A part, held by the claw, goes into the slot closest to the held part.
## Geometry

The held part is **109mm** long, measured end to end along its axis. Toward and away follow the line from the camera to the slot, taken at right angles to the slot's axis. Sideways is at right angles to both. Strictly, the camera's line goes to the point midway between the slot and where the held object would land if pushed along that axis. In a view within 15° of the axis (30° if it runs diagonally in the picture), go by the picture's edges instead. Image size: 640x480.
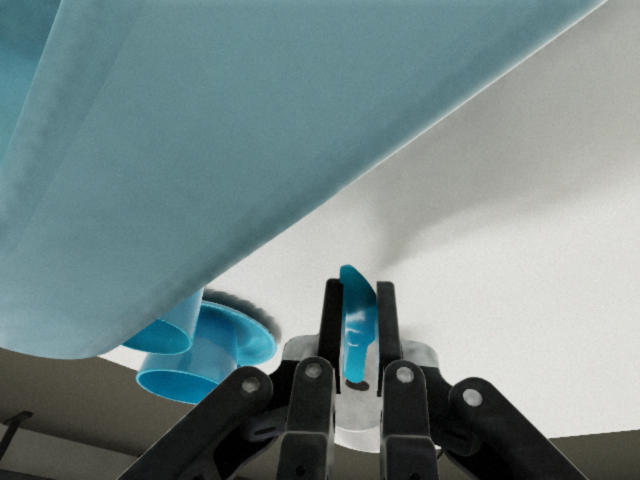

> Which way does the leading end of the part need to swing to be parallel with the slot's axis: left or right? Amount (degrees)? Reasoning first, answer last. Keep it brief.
Leading end at [353, 380]
50 mm back along its center line: [355, 341]
If it were straight, that would be at [334, 340]
The difference has a component of 18.3 px right
At about 2.16 px/mm, that's 18.3 / 2.16 = 8.5 mm
Its rear end leans asin(8.5 / 50) = 10° that way, so its leading end points left
=> Right, 10°

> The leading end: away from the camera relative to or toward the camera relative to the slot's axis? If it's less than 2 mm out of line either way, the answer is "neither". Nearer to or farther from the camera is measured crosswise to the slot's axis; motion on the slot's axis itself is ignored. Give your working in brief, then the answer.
Leading end at [353, 380], slot at [357, 384]
Gap along the axis ≈ 14.8 mm
Pushed straight in, it lands at [357, 390]
Its miss has a component of 5.0 px toward the camera
Scale that way ≈ 1.69 px/mm
Offset = 5.0 / 1.69 = 3.0 mm
=> Toward

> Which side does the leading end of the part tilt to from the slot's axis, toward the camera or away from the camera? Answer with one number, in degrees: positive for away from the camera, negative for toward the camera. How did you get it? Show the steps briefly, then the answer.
Leading end at [353, 380]
50 mm back along its center line: [355, 341]
If it were straight, that would be at [334, 340]
The difference has a component of 8.8 px toward the camera
At about 1.96 px/mm, that's 8.8 / 1.96 = 4.5 mm
Its rear end leans asin(4.5 / 50) = 5° that way, so its leading end points away from the camera
=> 5

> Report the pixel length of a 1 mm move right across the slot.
1.7

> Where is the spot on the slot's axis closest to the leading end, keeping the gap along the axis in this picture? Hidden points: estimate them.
[352, 374]
